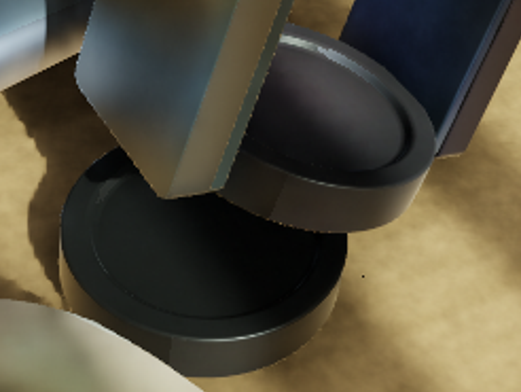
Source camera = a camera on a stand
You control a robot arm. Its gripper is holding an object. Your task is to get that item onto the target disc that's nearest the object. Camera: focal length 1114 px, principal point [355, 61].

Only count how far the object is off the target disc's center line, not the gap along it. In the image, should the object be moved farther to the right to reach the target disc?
No
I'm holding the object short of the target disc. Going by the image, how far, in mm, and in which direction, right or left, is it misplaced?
7.5 mm, right
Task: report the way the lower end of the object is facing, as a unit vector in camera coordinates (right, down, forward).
[-0.37, 0.81, 0.46]
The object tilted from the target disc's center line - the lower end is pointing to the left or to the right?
Left
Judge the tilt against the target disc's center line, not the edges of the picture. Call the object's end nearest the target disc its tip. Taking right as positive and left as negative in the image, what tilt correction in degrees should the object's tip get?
11°
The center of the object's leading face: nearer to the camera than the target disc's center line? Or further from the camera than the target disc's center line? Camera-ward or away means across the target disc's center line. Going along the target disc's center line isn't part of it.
Further
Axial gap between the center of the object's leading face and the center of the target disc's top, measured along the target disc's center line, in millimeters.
5.8 mm
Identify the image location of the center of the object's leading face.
[287, 139]
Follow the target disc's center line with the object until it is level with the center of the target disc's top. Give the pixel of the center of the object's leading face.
[281, 175]
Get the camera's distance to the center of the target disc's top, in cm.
12.7 cm
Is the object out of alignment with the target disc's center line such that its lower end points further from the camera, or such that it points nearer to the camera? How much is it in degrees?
Nearer, 8°
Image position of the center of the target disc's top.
[207, 223]
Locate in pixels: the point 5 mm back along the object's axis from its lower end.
[302, 105]
